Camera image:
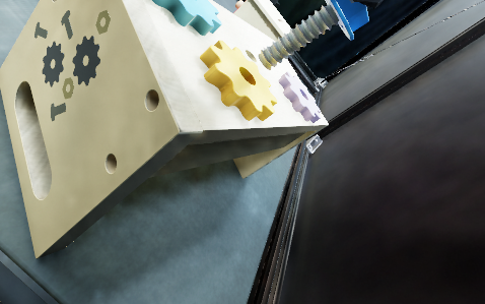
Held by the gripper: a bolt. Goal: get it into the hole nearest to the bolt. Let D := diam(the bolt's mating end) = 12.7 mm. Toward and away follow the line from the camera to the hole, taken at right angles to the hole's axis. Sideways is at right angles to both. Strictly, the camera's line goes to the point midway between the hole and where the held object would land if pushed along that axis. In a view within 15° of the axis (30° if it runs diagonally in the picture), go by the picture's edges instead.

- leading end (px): (263, 62)
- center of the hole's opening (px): (247, 75)
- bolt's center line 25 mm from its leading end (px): (299, 37)
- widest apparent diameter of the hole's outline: 23 px
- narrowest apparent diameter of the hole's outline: 8 px
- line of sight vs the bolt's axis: 74.8°
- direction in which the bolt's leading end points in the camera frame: [-0.82, 0.49, 0.29]
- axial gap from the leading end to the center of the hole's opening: 12.5 mm
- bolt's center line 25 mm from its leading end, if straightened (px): (297, 34)
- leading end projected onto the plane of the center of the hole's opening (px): (248, 76)
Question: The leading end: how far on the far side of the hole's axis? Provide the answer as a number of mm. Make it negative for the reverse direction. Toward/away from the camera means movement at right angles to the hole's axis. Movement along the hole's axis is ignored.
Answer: +0.4
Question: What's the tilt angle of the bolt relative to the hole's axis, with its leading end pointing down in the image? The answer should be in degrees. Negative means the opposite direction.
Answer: -5.6
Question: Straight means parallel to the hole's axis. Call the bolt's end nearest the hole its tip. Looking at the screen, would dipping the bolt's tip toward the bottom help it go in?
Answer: Yes
